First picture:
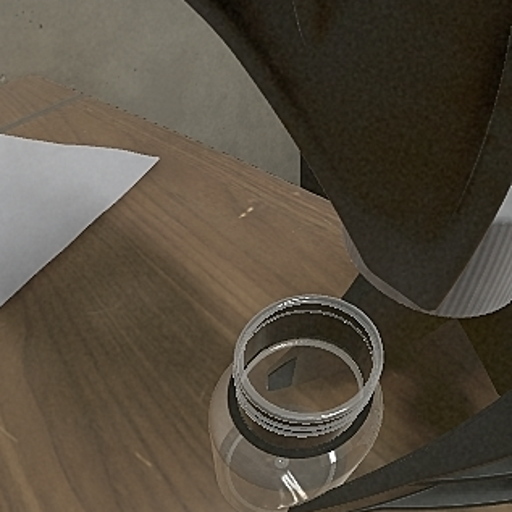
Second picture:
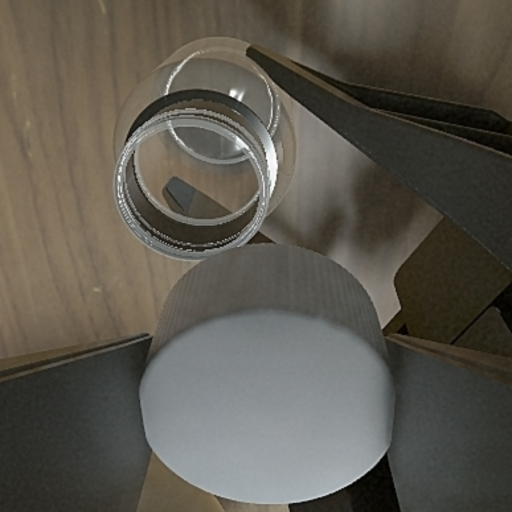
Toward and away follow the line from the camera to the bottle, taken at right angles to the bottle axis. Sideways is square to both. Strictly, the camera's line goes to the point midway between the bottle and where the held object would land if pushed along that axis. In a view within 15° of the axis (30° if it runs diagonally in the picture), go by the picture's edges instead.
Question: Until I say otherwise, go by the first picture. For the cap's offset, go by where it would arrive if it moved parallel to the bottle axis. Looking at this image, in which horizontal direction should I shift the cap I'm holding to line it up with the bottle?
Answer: To the left.
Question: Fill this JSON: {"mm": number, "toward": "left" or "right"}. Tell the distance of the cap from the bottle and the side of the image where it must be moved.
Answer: {"mm": 19.6, "toward": "left"}
